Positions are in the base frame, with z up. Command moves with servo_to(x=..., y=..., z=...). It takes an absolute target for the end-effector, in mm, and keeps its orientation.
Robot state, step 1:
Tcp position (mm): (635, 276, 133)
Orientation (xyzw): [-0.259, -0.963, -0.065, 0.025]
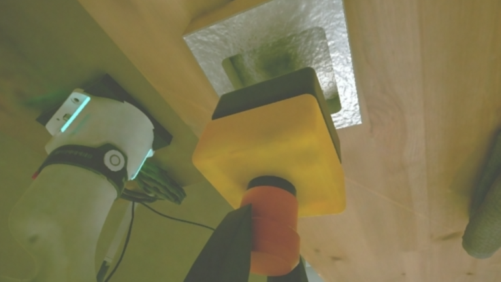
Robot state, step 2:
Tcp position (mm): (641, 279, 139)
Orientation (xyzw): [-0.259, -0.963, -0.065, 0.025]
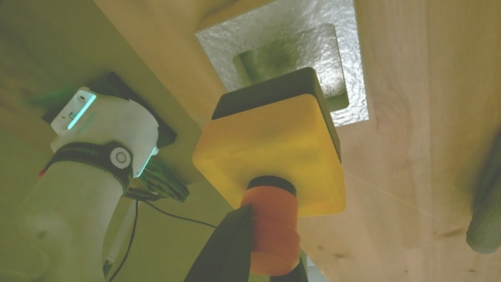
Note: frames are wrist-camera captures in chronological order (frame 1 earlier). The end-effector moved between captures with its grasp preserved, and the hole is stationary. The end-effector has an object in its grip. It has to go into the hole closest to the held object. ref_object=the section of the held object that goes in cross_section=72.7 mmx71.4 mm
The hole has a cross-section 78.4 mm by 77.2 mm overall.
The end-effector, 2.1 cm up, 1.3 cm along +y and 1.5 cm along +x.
servo_to(x=656, y=292, z=160)
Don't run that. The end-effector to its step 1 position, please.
servo_to(x=635, y=276, z=133)
